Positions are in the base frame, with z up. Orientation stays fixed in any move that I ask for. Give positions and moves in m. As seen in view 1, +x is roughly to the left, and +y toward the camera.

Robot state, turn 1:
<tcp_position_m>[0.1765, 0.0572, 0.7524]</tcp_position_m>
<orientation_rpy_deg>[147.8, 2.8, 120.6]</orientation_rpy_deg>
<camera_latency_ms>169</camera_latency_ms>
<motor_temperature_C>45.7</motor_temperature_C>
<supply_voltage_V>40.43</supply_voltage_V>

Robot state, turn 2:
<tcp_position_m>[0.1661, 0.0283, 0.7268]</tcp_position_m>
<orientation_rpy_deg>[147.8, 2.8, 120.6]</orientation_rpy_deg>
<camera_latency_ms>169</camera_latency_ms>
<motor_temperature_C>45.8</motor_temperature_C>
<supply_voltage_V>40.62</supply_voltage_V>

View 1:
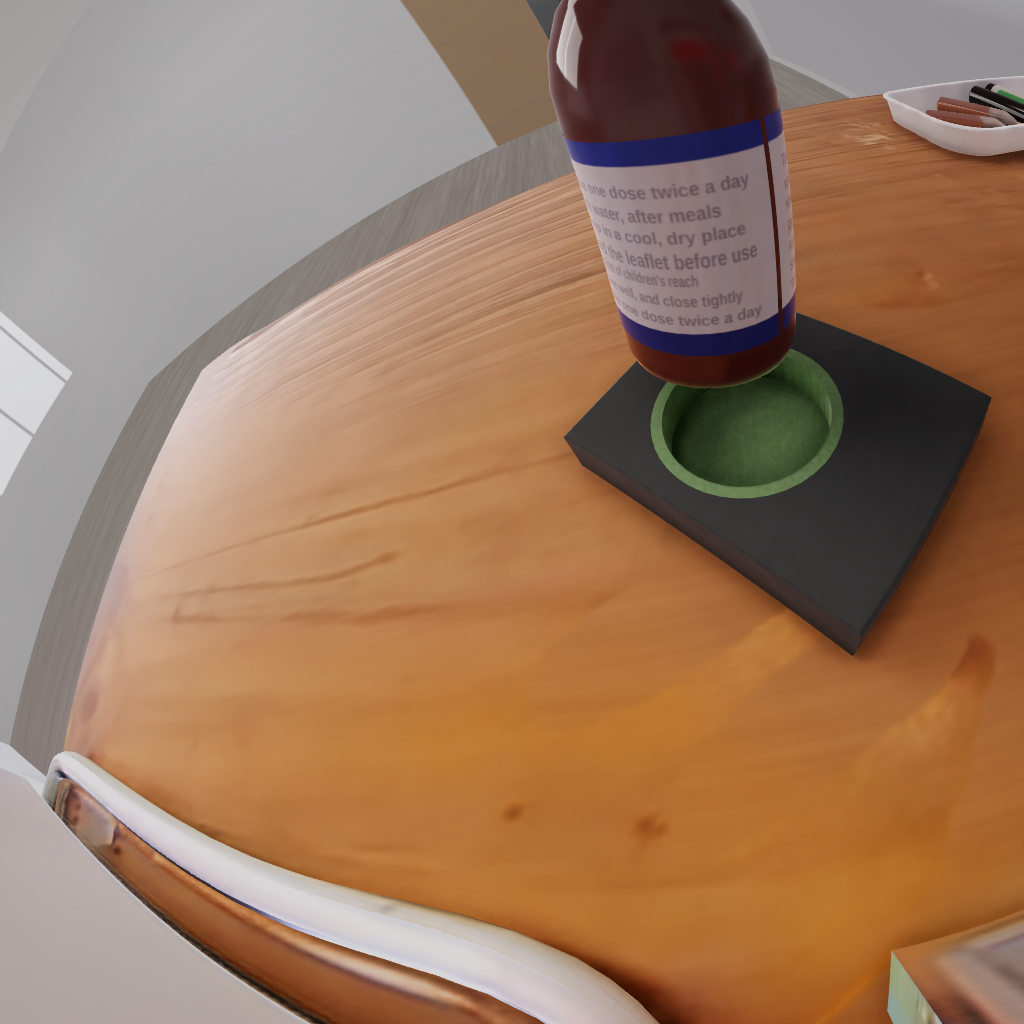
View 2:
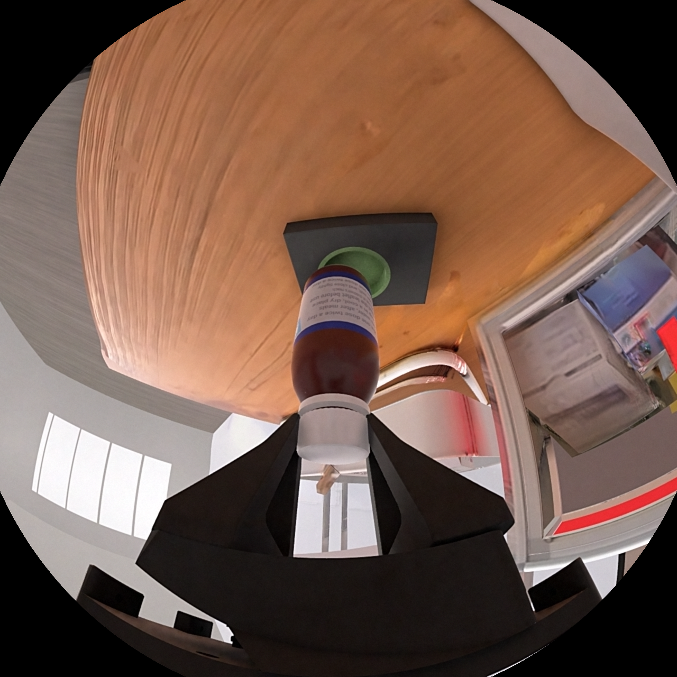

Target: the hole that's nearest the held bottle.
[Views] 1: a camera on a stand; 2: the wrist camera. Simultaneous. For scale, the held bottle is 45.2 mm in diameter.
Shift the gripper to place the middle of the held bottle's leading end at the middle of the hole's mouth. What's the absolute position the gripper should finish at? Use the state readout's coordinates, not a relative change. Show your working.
Now at [0.1661, 0.0283, 0.7268]
Move by [-0.0028, 0.0120, -0.0183]
x: 0.1661 - 0.0028 = 0.1633
y: 0.0283 + 0.0120 = 0.0403
z: 0.7268 - 0.0183 = 0.7085
Answer: [0.1633, 0.0403, 0.7085]

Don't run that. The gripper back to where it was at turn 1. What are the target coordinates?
[0.1765, 0.0572, 0.7524]

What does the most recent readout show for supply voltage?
40.62 V
